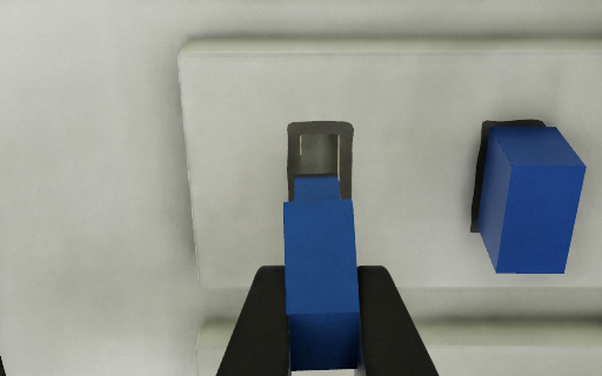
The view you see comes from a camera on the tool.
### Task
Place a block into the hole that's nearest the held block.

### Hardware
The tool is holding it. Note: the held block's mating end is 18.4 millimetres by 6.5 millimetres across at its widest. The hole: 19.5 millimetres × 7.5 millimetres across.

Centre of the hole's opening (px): [319, 180]
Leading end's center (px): [317, 224]
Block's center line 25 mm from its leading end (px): [323, 335]
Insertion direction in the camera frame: [0.02, -0.47, 0.88]
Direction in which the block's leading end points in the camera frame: [-0.01, -0.52, 0.85]

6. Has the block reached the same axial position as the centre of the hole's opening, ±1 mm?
No
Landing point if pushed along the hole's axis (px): [317, 157]
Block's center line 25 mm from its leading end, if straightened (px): [318, 326]

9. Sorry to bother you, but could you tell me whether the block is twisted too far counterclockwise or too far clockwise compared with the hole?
Counterclockwise

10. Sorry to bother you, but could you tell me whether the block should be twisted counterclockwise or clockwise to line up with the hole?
Clockwise

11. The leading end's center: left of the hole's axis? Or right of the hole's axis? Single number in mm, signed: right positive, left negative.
-0.5

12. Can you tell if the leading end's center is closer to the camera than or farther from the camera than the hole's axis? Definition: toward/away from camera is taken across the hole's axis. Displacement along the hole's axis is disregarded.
Closer

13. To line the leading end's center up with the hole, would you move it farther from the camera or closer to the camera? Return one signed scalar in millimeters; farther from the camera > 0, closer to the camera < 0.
+4.8

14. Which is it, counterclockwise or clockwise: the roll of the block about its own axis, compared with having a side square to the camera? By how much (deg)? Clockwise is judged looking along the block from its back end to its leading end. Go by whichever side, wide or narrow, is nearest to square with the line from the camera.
Clockwise, 1°

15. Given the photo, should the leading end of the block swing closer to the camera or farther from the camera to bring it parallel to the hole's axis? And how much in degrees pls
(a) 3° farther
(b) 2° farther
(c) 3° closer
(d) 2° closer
a

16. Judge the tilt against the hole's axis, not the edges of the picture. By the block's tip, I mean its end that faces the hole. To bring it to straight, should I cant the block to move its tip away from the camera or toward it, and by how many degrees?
Tip away from the camera, 3°
